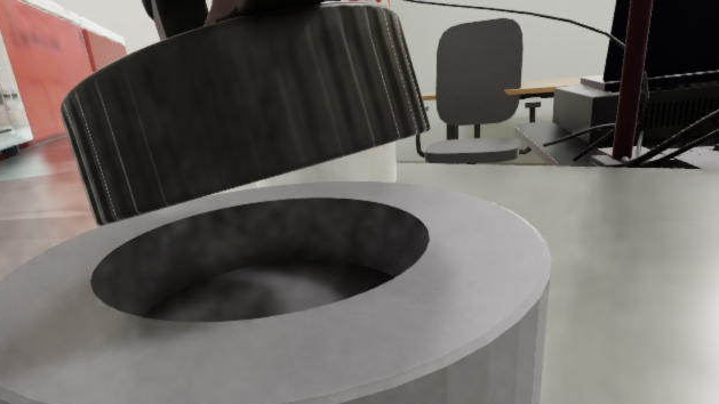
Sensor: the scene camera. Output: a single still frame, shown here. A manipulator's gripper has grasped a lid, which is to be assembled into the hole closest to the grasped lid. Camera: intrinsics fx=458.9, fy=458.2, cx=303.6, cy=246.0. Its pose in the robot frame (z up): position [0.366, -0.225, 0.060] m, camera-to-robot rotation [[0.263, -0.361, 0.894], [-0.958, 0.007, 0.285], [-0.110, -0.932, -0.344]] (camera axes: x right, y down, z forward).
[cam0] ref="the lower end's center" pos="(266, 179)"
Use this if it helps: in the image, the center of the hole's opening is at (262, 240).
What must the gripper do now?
Swing the lid's tail end 8° to the right and 11° toward the viewer, pivoting on its lower end. Shift the lid 2.8 mm to the left and 1.5 mm toward the viewer. Then guide it straight in.
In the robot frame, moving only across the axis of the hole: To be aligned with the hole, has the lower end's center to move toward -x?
yes
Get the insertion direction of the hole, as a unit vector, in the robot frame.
[0.00, 0.00, -1.00]
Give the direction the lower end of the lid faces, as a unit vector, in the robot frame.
[-0.12, -0.21, -0.97]
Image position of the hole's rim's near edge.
(270, 317)
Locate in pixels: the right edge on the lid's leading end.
(420, 134)
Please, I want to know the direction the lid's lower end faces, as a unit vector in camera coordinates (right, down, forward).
[0.27, 0.95, 0.16]
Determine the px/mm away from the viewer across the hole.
1.5
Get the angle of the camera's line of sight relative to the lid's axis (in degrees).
90°
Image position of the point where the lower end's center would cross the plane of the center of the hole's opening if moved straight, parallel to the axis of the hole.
(274, 236)
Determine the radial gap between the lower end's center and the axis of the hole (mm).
3.1 mm
